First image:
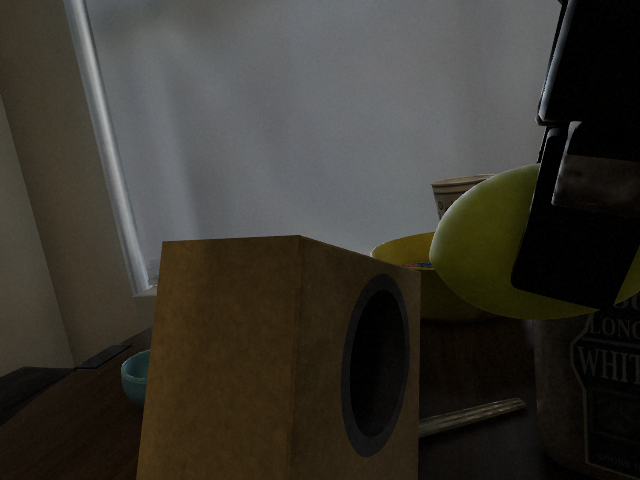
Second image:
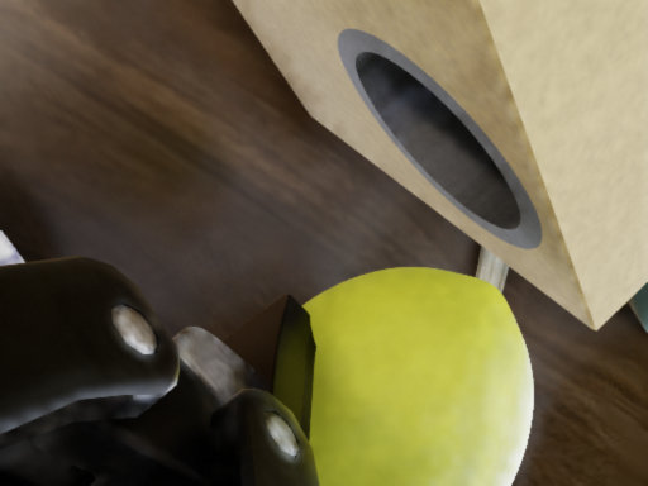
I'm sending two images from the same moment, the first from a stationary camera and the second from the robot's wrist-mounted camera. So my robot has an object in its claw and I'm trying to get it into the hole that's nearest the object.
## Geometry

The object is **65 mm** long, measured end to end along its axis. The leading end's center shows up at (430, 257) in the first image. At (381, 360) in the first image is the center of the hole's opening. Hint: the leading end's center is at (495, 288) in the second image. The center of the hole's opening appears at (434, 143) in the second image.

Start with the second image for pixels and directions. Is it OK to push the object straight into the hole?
Not yet. Swing the object's rear end 3.6 deg toward the top of the picture and 6.6 deg further from the camera, pivoting on its leading end. Move the object 28.3 mm toward the top of the picture and 20.7 mm further from the camera. Then slide it straight in.
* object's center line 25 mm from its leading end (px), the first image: (511, 246)
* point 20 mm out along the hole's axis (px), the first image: (441, 368)
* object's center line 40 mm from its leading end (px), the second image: (340, 460)
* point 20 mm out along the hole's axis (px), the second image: (365, 207)
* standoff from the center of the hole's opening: 15.8 mm
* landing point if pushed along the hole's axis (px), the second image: (559, 228)
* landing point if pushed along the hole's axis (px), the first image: (385, 258)
